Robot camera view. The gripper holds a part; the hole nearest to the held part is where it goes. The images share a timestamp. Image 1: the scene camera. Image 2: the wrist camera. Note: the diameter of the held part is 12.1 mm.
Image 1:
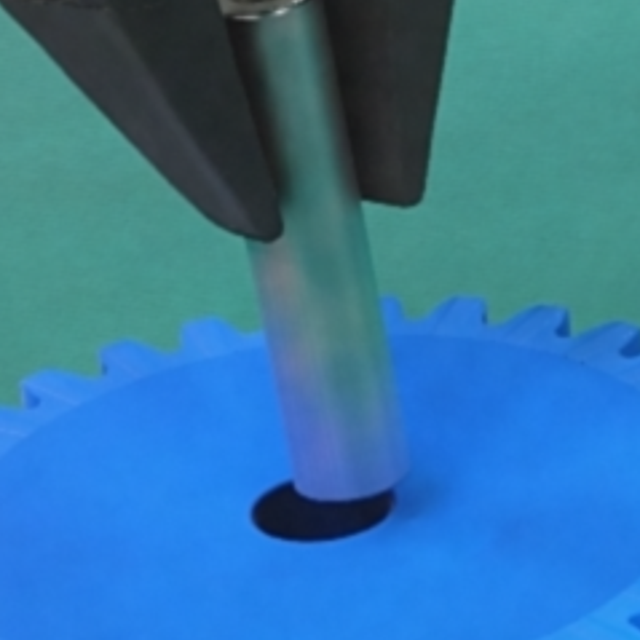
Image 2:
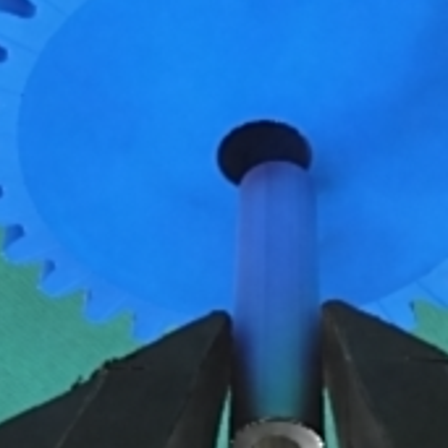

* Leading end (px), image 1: [353, 477]
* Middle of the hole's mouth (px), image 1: [322, 506]
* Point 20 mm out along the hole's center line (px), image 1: [301, 332]
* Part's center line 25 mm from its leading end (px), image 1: [309, 253]
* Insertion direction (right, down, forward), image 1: [0.08, 0.89, 0.46]
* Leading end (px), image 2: [277, 191]
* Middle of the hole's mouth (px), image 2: [264, 157]
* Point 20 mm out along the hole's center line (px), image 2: [266, 245]
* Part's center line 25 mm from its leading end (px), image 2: [277, 297]
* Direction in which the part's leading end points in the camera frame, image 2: [0.03, -0.62, 0.79]
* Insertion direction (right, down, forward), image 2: [0.00, -0.68, 0.74]
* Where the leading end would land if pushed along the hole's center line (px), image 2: [276, 174]
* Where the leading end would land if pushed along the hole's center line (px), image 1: [357, 512]
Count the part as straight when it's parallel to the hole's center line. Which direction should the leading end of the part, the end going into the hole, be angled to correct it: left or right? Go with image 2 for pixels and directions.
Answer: left
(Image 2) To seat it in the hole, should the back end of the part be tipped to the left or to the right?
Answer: right
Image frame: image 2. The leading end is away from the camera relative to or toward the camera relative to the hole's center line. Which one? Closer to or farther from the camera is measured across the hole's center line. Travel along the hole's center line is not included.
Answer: Away
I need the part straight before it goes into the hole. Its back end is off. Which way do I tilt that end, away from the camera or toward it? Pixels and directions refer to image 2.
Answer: Away from the camera.
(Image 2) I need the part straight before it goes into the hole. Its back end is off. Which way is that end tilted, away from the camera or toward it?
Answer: Toward the camera.
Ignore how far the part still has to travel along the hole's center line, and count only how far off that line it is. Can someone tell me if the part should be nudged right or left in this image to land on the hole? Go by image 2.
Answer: It should be nudged left.
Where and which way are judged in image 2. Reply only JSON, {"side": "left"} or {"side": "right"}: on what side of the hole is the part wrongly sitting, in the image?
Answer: {"side": "right"}
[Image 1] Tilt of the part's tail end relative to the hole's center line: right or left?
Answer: Left
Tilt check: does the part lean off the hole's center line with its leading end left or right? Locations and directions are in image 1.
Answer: Right
